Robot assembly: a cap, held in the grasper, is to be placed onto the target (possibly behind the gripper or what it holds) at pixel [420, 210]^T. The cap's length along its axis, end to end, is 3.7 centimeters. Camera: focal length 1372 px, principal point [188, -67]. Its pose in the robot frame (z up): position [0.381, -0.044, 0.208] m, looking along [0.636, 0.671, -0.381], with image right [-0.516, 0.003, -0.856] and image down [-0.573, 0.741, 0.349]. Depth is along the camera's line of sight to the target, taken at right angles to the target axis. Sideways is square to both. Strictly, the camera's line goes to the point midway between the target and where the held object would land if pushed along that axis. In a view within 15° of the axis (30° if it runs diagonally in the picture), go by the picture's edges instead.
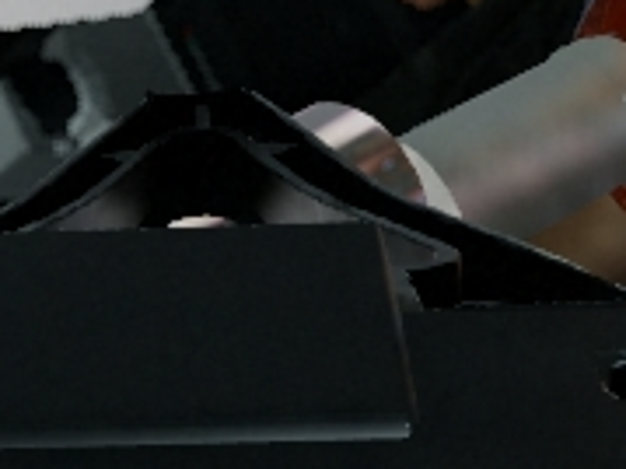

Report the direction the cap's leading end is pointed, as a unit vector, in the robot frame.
[0.18, 0.18, -0.97]
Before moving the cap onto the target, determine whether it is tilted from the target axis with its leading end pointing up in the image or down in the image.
Up
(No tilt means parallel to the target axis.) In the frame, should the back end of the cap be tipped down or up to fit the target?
up
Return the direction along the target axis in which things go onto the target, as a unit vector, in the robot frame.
[0.00, 0.00, -1.00]
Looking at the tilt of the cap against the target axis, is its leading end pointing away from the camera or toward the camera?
Away
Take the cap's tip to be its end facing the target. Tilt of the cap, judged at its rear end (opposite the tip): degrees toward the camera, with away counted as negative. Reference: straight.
14°
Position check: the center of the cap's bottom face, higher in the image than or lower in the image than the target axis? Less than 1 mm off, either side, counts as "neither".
Higher
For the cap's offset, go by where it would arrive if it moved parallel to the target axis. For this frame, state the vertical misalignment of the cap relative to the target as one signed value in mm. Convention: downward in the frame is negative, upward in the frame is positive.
+5.8 mm
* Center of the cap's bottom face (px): [356, 188]
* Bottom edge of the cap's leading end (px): [407, 272]
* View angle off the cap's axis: 52 degrees
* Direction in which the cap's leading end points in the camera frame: [0.73, -0.31, 0.60]
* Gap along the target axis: 5.6 mm
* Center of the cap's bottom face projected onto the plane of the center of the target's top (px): [394, 169]
